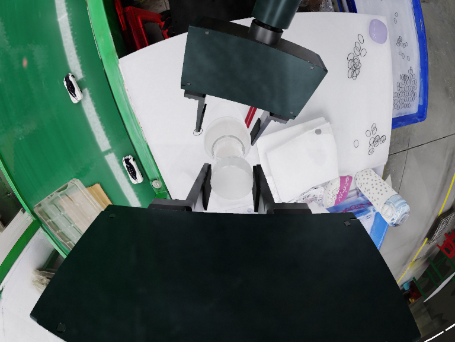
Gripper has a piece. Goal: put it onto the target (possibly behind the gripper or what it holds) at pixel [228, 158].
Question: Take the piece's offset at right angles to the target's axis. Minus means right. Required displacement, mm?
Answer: 2 mm
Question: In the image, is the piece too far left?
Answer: No
